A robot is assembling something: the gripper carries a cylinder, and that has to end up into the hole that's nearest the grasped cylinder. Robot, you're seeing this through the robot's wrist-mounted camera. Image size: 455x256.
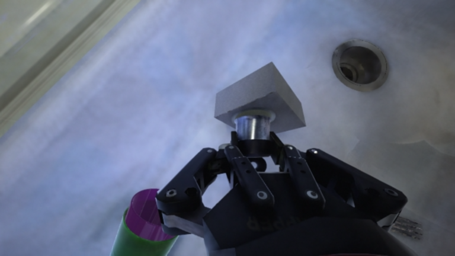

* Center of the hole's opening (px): (252, 119)
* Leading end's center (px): (252, 120)
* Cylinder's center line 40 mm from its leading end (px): (253, 155)
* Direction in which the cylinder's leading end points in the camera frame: [0.03, -0.97, 0.24]
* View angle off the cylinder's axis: 73°
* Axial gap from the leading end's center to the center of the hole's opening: 5.4 mm
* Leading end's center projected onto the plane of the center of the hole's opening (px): (252, 116)
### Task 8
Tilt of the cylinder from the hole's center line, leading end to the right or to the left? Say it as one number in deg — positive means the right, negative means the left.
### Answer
1
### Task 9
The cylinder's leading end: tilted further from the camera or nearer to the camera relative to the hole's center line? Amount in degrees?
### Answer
Nearer, 11°
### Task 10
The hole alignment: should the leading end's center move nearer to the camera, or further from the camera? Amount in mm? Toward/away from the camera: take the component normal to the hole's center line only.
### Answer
Unclear from this view: somewhere between 3.0 mm nearer and 8.0 mm further. I'd look again from closer, or from another side.
